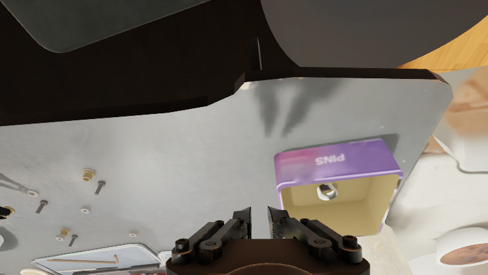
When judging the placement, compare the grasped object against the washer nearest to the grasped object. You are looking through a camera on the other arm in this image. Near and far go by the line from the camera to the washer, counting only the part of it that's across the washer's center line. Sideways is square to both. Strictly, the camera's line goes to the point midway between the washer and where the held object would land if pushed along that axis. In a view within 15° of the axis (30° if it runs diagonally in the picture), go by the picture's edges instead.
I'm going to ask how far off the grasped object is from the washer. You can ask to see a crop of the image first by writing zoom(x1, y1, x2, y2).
zoom(0, 150, 100, 250)
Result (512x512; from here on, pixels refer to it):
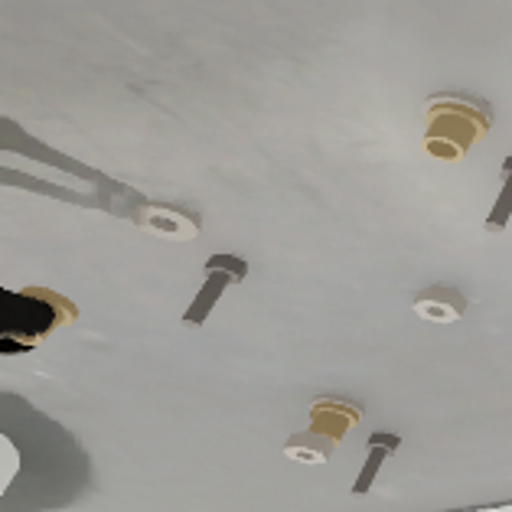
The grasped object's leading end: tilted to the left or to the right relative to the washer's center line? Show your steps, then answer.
Leading end at [49, 303]
10 mm back along its center line: [16, 336]
If it were straight, that would be at [22, 339]
The difference has a component of 6.5 px to the left
At about 4.93 px/mm, that's 6.5 / 4.93 = 1.3 mm
Its tail end leans asin(1.3 / 10) = 7° that way, so its leading end points to the right
Final answer: Right
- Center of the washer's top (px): [163, 224]
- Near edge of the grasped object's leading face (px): [57, 292]
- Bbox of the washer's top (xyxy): [130, 206, 197, 241]
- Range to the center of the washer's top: 46.6 cm
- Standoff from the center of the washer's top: 26.5 mm
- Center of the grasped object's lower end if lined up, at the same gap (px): [100, 311]
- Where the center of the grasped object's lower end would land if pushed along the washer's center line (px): [116, 215]
